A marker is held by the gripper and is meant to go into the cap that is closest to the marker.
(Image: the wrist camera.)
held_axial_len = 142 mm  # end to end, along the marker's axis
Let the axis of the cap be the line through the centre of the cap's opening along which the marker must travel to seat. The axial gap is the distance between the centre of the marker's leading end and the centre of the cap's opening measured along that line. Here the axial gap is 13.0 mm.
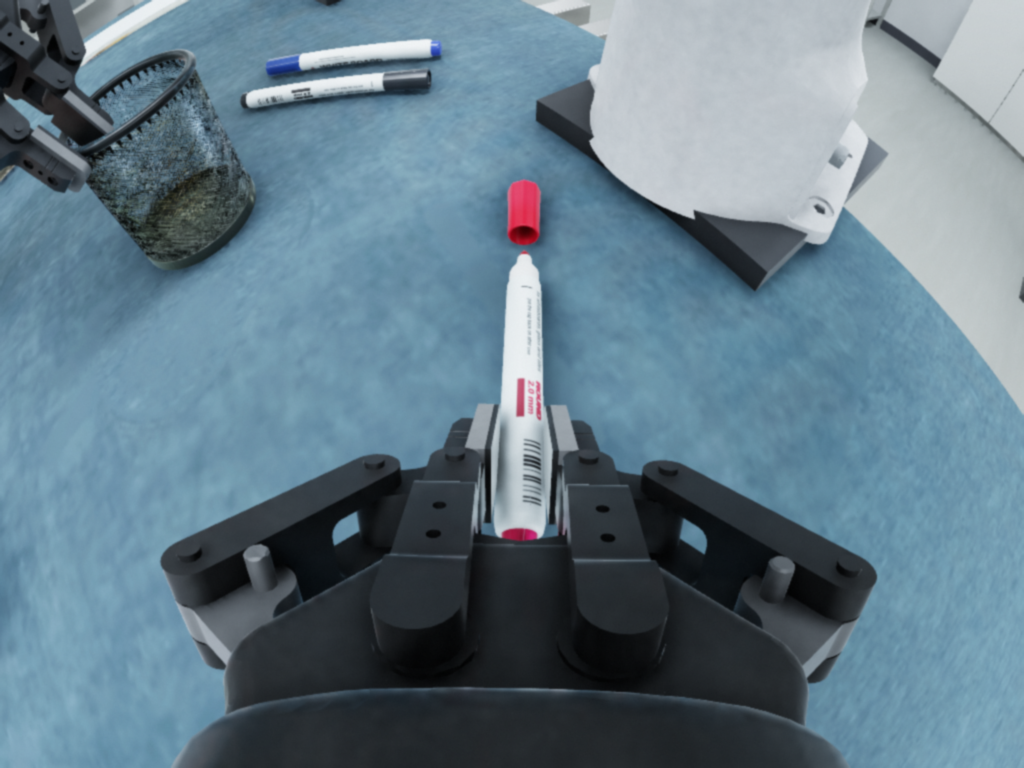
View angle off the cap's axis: 48°
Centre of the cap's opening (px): x=523, y=235
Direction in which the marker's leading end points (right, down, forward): [0.03, -0.78, 0.63]
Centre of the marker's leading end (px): x=524, y=251
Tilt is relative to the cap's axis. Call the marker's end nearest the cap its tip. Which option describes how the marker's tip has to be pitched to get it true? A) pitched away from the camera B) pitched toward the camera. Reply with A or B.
B
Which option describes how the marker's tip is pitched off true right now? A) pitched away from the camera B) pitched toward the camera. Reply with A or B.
A
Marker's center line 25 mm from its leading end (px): x=524, y=285
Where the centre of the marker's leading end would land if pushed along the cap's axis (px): x=524, y=231
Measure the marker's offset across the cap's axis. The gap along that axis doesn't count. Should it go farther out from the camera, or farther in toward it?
Farther out from the camera, 3.0 mm.
